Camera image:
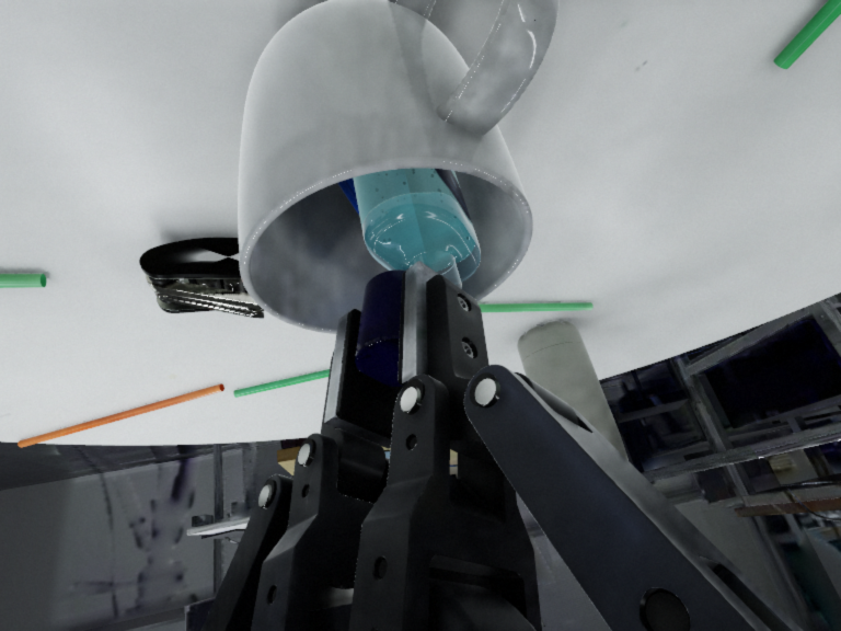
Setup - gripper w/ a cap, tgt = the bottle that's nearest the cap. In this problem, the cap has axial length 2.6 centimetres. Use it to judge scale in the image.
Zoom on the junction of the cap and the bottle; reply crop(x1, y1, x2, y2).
crop(290, 200, 510, 420)
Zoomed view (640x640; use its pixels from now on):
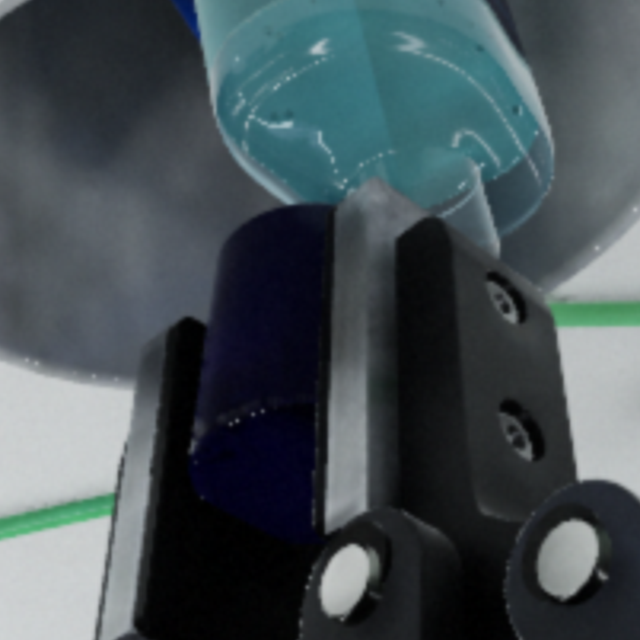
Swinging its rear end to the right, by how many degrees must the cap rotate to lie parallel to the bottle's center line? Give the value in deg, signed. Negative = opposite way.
9
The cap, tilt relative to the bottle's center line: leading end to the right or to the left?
Right
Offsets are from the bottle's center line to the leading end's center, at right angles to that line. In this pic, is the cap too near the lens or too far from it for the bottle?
Too near
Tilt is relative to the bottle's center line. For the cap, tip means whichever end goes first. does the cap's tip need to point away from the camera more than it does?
no
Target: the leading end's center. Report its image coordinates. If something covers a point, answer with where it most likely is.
(319, 278)
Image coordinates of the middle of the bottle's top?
(410, 190)
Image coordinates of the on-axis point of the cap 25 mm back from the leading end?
(311, 469)
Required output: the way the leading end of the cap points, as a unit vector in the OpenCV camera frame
[0.00, -0.75, 0.67]
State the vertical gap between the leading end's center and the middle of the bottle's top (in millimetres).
9.5 mm
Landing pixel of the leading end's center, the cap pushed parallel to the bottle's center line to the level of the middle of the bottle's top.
(304, 204)
